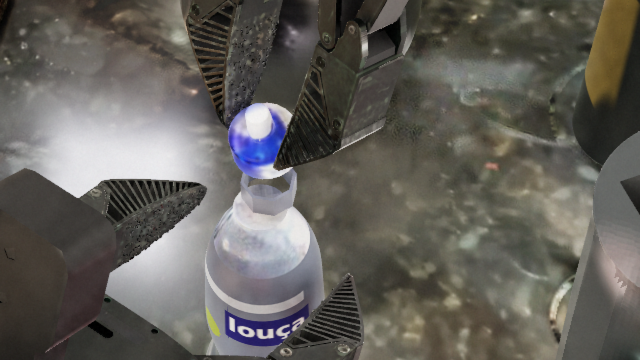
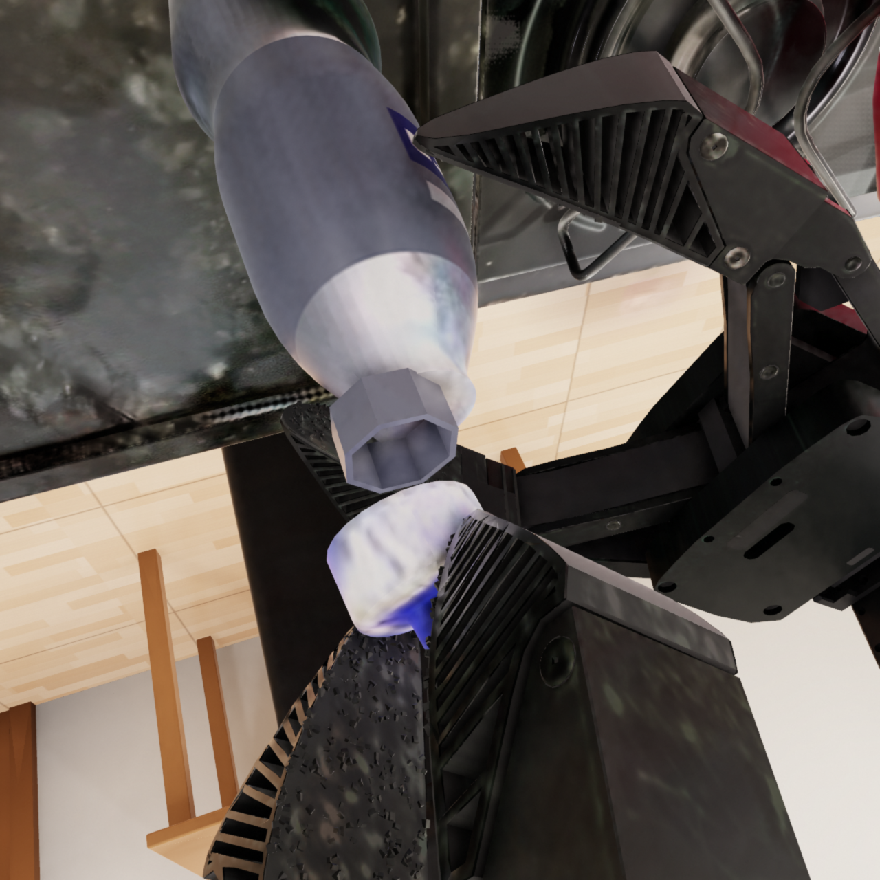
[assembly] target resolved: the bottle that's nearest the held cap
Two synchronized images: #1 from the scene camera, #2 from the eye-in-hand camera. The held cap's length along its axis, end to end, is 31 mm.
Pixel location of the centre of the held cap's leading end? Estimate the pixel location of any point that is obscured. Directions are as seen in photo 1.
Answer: (267, 149)
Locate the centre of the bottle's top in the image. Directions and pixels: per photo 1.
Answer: (268, 178)
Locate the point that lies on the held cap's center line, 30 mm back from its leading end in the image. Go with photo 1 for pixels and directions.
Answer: (257, 114)
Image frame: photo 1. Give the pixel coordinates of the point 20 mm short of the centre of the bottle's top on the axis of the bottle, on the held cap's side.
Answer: (267, 151)
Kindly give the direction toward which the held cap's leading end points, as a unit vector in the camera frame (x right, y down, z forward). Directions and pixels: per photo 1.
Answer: [0.11, 0.47, 0.88]
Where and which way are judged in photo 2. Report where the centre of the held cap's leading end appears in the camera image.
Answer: (400, 526)
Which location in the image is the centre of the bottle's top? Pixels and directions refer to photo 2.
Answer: (402, 455)
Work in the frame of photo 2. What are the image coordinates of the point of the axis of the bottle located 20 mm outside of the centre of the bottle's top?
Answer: (434, 540)
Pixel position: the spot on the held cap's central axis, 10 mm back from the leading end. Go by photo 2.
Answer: (423, 572)
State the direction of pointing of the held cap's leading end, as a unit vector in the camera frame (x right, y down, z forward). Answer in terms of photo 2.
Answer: [-0.43, -0.78, 0.46]
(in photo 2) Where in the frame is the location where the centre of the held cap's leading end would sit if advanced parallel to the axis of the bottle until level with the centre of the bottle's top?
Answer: (379, 464)
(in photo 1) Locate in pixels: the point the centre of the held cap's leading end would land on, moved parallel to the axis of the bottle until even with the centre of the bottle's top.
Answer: (268, 168)
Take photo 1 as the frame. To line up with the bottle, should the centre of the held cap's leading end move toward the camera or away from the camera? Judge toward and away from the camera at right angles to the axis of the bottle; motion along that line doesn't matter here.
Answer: toward
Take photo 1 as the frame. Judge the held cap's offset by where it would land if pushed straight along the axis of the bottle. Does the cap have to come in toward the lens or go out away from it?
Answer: in
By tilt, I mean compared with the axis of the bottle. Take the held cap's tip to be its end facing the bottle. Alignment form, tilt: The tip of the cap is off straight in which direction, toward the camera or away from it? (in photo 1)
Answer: The tip is off straight by 6° away from the camera.
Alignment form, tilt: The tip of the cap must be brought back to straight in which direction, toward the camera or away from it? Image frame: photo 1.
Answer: The tip must be brought back 6° toward the camera.
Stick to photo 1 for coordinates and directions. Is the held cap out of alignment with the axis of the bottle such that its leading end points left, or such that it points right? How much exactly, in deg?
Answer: right, 7°
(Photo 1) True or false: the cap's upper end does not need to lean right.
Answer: false
